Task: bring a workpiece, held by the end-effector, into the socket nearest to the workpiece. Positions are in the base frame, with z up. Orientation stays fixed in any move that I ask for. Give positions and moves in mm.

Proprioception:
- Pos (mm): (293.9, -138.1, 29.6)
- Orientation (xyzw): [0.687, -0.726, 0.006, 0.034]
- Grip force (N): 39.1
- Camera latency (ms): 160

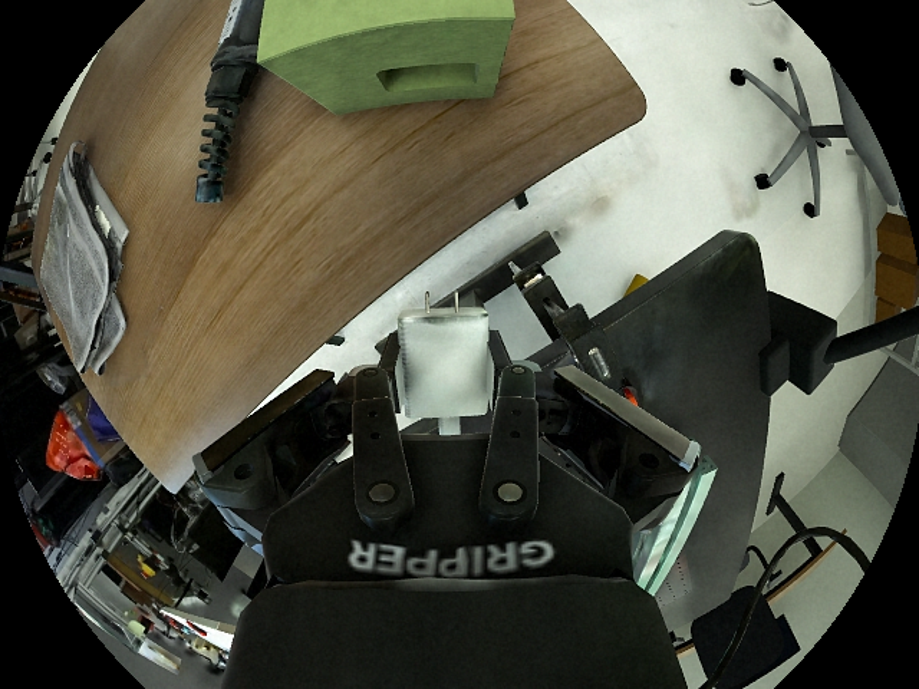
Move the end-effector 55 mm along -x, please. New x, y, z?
(238.9, -138.1, 29.6)
